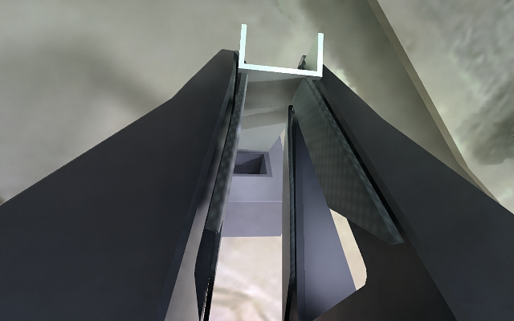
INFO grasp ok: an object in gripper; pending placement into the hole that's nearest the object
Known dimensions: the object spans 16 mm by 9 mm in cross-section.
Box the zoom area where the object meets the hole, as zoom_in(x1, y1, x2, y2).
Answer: zoom_in(130, 0, 390, 260)
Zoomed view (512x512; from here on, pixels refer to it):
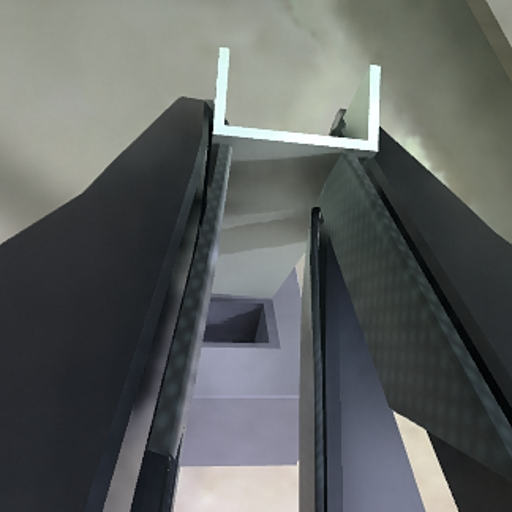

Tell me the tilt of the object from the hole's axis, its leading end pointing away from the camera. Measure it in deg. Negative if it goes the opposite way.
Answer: 33

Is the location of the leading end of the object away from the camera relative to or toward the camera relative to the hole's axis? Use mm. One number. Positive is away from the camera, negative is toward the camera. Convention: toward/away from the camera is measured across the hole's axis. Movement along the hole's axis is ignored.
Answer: 7.1

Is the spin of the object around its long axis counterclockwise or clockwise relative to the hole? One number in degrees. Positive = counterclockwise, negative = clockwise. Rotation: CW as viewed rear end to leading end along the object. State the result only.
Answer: -5

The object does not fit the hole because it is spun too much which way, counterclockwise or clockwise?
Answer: clockwise

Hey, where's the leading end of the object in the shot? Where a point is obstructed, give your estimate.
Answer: [236, 274]

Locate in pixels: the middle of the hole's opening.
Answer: [224, 321]

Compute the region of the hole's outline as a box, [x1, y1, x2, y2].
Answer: [180, 300, 269, 343]

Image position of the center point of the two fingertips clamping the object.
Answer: [271, 162]

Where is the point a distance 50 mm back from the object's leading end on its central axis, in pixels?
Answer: [266, 190]

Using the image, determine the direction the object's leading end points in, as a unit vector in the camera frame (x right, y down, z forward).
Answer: [-0.10, 0.16, 0.98]

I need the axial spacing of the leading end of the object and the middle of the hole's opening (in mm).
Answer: 7.8 mm

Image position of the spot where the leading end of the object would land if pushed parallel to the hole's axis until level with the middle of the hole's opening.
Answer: [231, 299]
